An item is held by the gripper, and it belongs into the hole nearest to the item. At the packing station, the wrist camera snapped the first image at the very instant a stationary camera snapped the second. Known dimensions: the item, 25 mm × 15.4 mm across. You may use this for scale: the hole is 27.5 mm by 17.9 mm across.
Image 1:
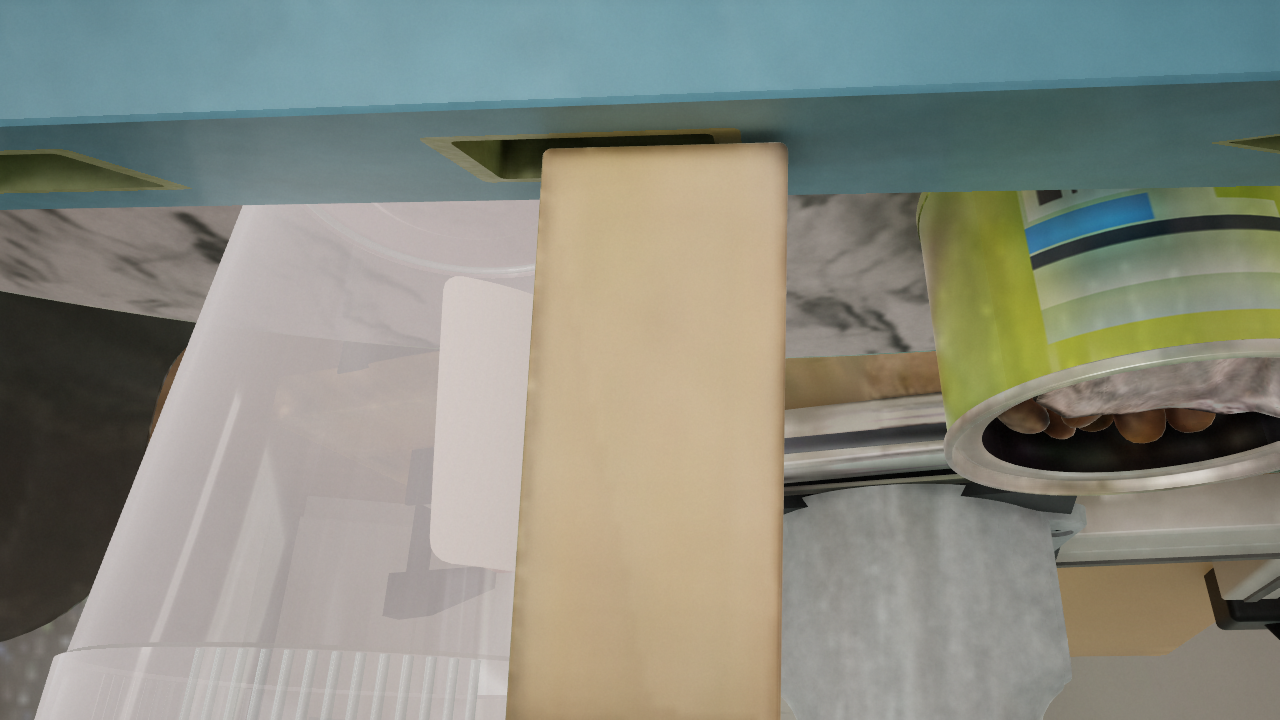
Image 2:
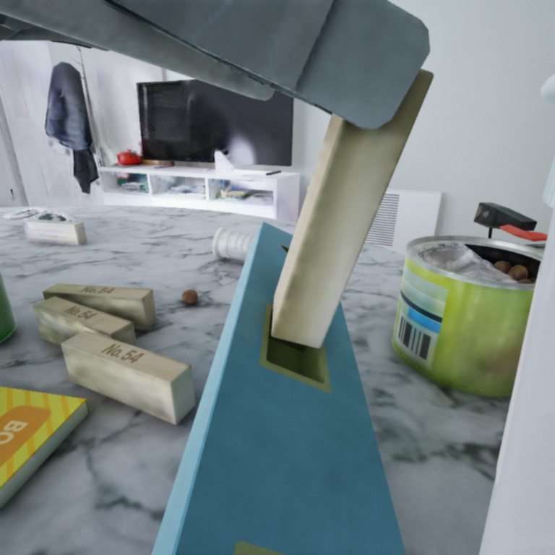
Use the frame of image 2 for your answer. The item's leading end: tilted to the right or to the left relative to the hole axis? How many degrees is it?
9° right
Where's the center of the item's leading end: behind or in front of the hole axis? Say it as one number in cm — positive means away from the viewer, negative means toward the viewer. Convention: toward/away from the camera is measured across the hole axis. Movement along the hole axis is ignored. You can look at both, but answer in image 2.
0.80
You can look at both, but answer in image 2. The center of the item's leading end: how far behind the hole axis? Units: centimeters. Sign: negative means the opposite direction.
0.80
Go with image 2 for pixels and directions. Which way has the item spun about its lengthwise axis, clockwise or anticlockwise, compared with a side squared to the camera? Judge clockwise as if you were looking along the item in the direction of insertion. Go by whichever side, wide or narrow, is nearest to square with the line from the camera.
Anticlockwise
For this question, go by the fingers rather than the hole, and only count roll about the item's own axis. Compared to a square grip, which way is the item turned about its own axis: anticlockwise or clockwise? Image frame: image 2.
Anticlockwise
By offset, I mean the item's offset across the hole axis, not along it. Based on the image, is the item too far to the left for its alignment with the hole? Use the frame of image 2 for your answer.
Yes
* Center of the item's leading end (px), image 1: (671, 172)
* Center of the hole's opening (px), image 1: (594, 159)
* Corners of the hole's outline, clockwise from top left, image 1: (447, 141), (712, 133), (722, 174), (501, 179)
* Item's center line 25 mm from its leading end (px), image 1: (662, 400)
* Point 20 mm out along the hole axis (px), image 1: (592, 337)
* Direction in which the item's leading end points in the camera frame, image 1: [0.04, -0.98, 0.17]
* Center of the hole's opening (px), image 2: (295, 342)
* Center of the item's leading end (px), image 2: (294, 320)
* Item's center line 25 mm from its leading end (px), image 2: (319, 252)
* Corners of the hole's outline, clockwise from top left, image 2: (271, 308), (318, 328), (324, 384), (265, 360)
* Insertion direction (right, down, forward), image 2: [-0.43, 0.81, 0.40]
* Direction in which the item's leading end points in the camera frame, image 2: [-0.27, 0.86, 0.43]
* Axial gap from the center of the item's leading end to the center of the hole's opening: 0.20 cm
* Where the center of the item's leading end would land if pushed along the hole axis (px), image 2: (292, 325)
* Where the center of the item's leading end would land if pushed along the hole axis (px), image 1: (671, 154)
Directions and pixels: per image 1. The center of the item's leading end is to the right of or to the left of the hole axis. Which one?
Right
